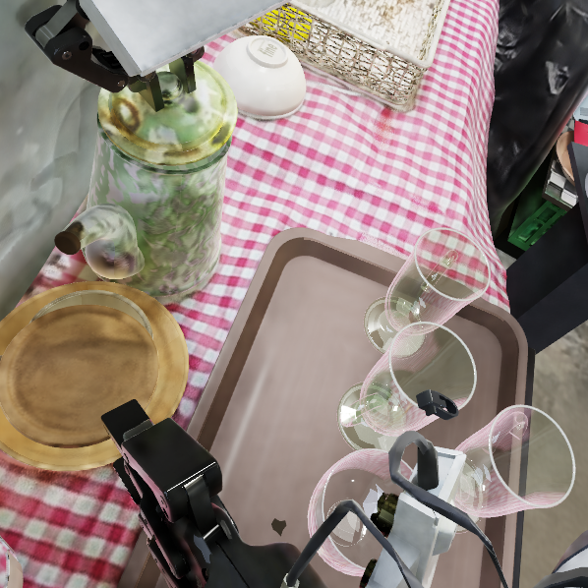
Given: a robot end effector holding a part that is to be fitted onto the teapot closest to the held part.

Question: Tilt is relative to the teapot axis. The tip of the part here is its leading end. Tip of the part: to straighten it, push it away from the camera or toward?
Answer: Toward

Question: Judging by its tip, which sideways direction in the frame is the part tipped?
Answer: Right

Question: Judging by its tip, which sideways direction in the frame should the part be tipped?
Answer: Left

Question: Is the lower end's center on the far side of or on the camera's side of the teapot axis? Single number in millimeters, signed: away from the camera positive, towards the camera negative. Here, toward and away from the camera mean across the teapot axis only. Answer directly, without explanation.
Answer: -0.2
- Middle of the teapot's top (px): [167, 122]
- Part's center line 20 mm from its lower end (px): [167, 93]
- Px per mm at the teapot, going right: 1.4
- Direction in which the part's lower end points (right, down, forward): [-0.21, 0.38, 0.90]
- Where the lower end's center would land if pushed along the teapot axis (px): [167, 123]
